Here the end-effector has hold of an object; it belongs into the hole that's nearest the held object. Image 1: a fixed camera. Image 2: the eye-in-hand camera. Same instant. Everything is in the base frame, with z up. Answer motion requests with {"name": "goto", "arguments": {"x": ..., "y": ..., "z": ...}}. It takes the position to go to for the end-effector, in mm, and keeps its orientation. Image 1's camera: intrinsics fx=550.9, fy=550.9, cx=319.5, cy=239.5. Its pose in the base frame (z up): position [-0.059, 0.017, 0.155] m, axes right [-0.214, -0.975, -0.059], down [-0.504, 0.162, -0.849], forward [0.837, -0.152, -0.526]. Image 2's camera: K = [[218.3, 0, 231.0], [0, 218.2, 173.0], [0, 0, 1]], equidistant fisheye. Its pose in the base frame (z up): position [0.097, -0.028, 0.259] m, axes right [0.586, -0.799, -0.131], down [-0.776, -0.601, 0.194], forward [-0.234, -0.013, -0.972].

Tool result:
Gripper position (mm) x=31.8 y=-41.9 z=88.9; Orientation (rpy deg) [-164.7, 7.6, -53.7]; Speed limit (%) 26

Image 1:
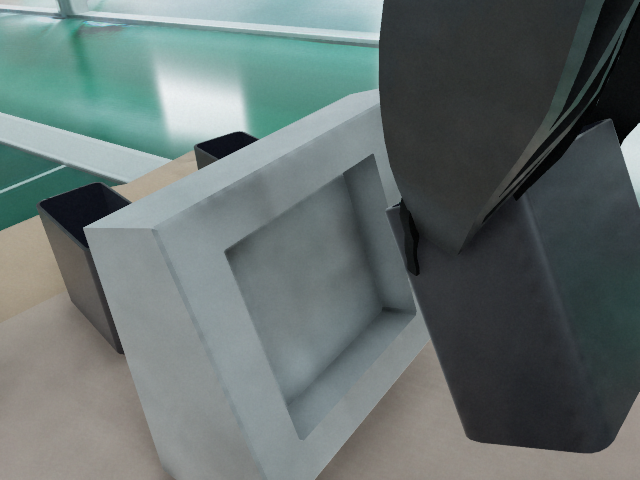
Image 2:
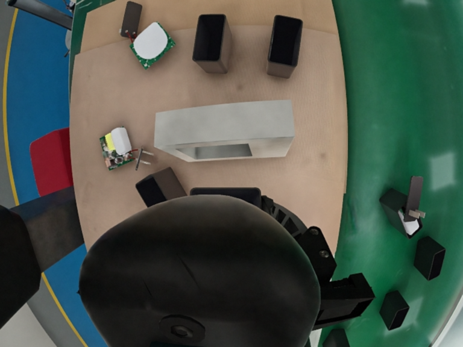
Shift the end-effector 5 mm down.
{"name": "goto", "arguments": {"x": 31.8, "y": -41.9, "z": 83.9}}
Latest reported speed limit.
26%
